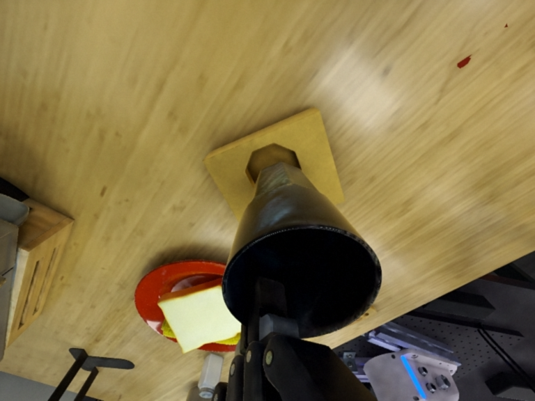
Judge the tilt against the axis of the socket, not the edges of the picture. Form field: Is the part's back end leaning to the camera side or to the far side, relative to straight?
The back end leans 3° to the camera side.
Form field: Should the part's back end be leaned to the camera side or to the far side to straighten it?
The back end should be leaned 3° to the far side.
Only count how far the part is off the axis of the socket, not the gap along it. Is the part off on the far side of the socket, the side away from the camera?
Yes
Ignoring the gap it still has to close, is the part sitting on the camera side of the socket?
No
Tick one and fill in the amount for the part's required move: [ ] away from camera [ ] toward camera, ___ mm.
Toward camera, 14 mm
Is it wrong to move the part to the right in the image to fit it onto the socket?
Yes
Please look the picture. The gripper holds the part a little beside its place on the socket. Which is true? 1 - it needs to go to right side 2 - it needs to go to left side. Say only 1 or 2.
2
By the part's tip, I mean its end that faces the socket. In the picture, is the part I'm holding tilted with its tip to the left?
Yes
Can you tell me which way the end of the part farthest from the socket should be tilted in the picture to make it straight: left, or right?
Left
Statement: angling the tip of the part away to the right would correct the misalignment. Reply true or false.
true
